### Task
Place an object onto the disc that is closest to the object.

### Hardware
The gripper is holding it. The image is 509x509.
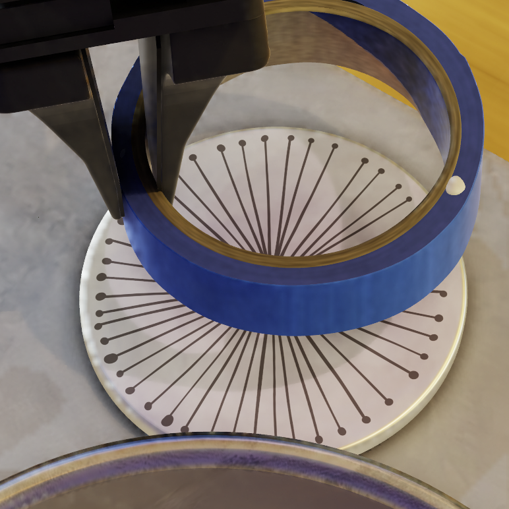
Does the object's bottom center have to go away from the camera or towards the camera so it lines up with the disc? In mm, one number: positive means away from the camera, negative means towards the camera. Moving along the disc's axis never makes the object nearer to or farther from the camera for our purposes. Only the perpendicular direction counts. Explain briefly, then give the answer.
Bottom at (300, 178), disc at (272, 288)
Gap along the axis ≈ 32.3 mm
Pushed straight on, it lands at (302, 241)
Its miss has a component of 45.1 px away from the camera
Scale that way ≈ 3.23 px/mm
Offset = 45.1 / 3.23 = 14.0 mm
=> -14.0
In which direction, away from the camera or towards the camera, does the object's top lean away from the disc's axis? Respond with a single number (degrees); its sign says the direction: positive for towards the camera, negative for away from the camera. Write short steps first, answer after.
Bottom at (300, 178)
20 mm back along its center line: (298, 134)
If it were straight, that would be at (299, 137)
The difference has a component of 2.4 px away from the camera
At about 3.35 px/mm, that's 2.4 / 3.35 = 0.7 mm
Its top leans asin(0.7 / 20) = 2° that way, so its bottom points towards the camera
=> -2
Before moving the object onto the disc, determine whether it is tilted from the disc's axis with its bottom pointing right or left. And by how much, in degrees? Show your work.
Bottom at (300, 178)
20 mm back along its center line: (298, 134)
If it were straight, that would be at (299, 137)
The difference has a component of 0.4 px left
At about 3.97 px/mm, that's 0.4 / 3.97 = 0.1 mm
Its top leans asin(0.1 / 20) = 0° that way
=> 0°
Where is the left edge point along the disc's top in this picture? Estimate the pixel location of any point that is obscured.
(78, 296)
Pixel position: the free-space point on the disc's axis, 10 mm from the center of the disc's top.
(271, 269)
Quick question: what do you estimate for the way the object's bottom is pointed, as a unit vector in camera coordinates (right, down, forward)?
[0.07, 0.51, 0.86]
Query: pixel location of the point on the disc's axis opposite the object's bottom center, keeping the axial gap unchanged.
(269, 226)
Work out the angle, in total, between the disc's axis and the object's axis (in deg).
2°
